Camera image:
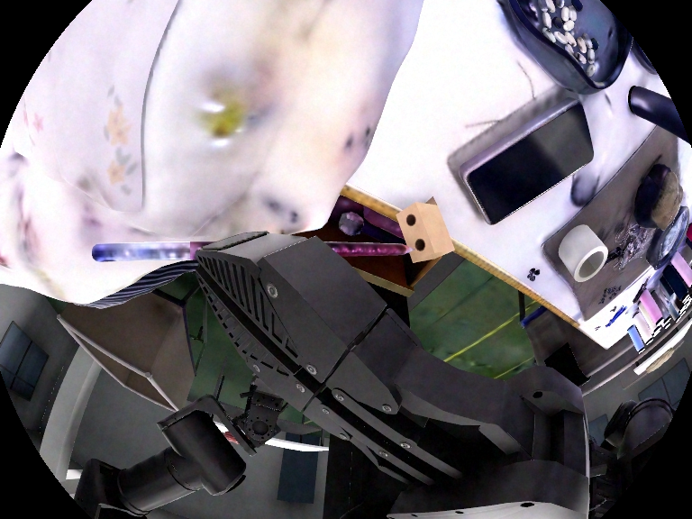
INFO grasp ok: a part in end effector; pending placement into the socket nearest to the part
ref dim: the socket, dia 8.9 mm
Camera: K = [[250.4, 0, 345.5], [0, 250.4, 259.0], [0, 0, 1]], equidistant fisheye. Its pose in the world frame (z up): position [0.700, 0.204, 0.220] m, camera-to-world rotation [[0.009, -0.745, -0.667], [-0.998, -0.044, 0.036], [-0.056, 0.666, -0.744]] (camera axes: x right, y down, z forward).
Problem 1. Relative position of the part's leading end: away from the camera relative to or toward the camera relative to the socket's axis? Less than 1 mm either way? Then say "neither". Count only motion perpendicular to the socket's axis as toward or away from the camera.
toward
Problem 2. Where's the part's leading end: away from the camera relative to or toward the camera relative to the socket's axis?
toward
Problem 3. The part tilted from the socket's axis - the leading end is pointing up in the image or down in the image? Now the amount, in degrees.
down, 4°
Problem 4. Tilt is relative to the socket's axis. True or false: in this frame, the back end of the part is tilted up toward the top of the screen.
True
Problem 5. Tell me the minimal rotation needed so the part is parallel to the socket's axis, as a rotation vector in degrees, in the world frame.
[6, -2, -1]
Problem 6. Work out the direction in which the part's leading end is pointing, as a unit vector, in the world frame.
[-0.36, -0.80, -0.49]
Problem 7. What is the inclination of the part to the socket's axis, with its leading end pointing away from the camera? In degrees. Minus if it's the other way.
-4
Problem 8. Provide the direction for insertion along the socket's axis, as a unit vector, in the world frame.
[-0.35, -0.74, -0.58]
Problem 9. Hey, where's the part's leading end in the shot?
x=414, y=249
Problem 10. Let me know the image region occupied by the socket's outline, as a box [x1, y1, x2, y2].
[415, 239, 424, 250]
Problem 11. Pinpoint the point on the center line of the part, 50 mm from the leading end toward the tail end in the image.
x=364, y=249
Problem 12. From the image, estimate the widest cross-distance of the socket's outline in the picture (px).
11 px
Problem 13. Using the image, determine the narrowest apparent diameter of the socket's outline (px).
9 px
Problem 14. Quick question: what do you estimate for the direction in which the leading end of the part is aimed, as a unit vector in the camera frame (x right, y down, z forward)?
[0.82, -0.02, 0.57]
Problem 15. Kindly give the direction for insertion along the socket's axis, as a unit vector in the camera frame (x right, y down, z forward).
[0.77, -0.09, 0.63]
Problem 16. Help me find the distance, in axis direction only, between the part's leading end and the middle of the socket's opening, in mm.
11.3 mm
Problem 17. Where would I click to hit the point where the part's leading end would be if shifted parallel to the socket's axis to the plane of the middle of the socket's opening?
x=422, y=248
